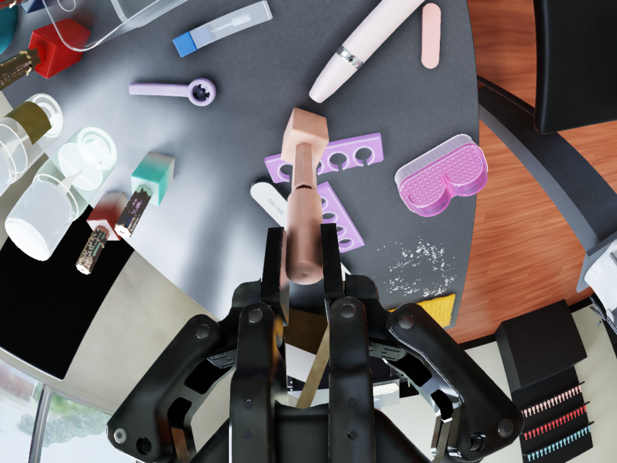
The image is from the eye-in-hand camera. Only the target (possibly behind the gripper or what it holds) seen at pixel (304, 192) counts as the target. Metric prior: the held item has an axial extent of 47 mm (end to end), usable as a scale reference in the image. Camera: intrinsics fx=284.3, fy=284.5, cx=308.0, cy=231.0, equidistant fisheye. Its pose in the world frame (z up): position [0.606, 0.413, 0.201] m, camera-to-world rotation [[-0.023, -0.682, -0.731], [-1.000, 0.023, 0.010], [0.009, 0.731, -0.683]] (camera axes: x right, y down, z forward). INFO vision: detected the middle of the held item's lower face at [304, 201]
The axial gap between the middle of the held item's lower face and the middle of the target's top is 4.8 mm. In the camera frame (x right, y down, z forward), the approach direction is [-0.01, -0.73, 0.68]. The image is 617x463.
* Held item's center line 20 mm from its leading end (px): [304, 228]
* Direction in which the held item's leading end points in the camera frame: [-0.02, -0.71, 0.70]
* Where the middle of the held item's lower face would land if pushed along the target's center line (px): [304, 195]
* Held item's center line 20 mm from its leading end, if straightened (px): [304, 229]

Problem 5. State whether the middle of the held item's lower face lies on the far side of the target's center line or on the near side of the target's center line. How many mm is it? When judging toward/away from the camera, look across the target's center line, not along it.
2 mm to the far side

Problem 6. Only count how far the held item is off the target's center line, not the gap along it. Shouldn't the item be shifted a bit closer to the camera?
Yes

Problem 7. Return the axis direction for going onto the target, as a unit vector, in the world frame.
[0.00, 0.00, -1.00]

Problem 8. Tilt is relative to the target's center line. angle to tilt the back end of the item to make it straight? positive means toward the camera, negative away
-2°

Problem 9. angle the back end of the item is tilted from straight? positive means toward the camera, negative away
+2°

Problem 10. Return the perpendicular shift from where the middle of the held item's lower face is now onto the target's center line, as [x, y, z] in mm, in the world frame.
[2.4, 0.0, 0.0]

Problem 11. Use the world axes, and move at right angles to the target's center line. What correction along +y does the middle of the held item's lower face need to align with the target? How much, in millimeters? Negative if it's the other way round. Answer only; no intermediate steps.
0
